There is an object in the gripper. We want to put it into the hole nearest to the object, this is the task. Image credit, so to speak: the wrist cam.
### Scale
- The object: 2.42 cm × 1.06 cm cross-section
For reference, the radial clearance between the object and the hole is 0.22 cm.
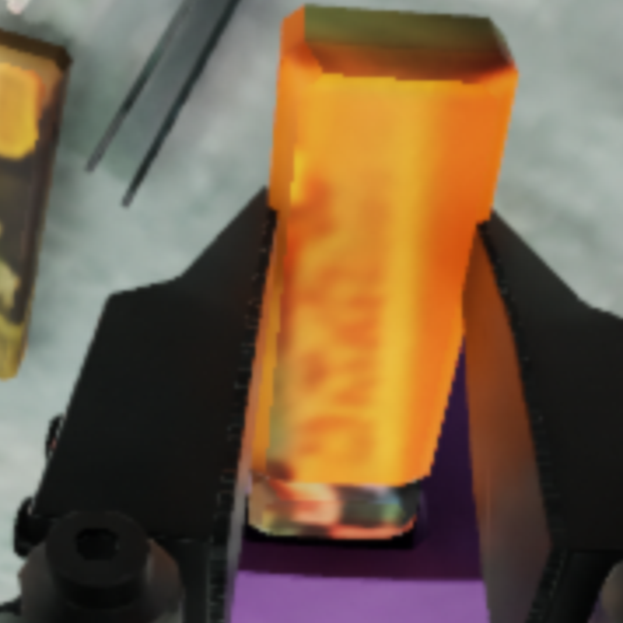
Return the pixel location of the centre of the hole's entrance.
[330, 512]
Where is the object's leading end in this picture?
[328, 516]
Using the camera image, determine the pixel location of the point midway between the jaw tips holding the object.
[372, 208]
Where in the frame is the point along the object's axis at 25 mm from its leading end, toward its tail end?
[345, 410]
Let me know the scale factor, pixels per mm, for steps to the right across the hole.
6.8
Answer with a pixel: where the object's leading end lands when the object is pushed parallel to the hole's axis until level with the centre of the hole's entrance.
[327, 523]
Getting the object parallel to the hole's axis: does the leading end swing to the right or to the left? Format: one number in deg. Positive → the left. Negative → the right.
-1
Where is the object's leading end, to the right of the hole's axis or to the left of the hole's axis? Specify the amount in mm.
0 mm
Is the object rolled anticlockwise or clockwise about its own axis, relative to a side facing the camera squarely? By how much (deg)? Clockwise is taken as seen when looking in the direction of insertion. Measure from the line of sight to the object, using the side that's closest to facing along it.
8 degrees anticlockwise
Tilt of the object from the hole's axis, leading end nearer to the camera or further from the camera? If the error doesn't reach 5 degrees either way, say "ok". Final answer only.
further
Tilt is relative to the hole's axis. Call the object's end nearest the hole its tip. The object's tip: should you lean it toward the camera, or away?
toward
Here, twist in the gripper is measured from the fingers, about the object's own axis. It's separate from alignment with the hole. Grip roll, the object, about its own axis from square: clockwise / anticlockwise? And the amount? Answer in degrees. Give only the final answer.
4 degrees anticlockwise
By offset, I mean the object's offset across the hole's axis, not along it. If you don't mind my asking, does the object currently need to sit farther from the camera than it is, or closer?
farther
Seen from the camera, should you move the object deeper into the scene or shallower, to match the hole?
Deeper
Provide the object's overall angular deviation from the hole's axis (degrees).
10
